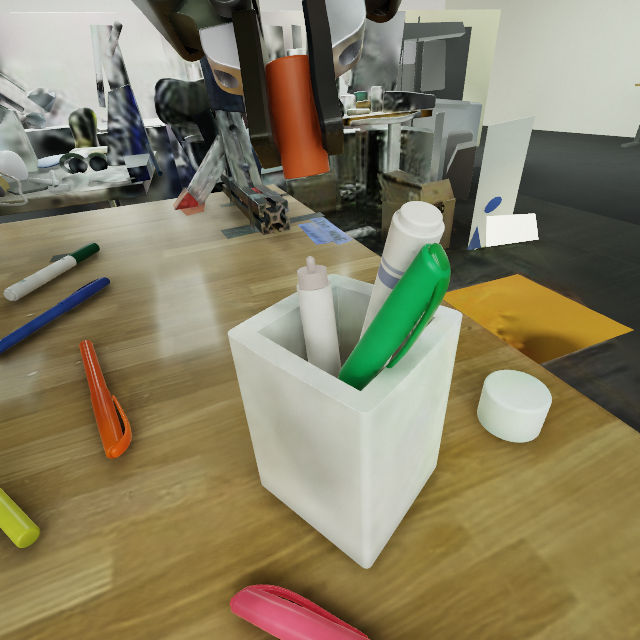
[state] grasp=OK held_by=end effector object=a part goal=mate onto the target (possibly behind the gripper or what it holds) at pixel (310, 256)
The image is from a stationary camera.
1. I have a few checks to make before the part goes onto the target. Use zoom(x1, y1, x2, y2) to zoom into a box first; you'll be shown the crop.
zoom(130, 70, 420, 360)
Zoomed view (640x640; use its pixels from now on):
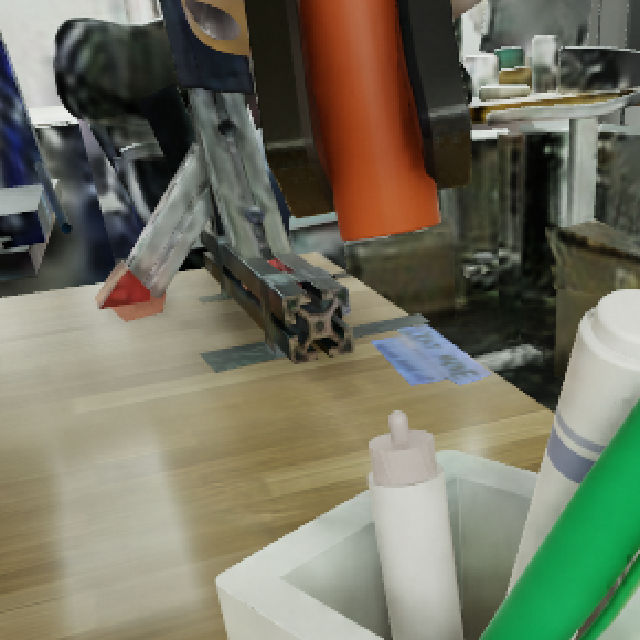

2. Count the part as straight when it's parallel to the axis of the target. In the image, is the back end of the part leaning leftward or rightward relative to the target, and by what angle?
Leftward, 5.3°

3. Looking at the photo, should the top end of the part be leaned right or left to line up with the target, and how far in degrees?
Right, 5.3°

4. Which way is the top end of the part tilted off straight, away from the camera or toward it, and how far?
Away from the camera, 7.2 degrees

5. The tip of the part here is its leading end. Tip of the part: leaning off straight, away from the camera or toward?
Toward

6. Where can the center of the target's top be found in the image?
(397, 412)

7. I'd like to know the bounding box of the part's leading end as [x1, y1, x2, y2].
[341, 222, 441, 241]

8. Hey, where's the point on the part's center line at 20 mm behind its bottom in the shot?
(367, 86)

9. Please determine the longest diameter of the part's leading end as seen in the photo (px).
101

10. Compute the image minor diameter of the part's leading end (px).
7

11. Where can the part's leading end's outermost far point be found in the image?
(391, 228)

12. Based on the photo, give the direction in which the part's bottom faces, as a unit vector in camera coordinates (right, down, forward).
[0.16, 0.89, 0.43]

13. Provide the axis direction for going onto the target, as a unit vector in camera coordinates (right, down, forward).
[0.06, 0.84, 0.54]

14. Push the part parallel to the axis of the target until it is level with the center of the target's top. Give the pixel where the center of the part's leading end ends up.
(404, 416)

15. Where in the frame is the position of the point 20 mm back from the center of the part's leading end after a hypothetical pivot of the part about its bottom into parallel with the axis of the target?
(380, 83)
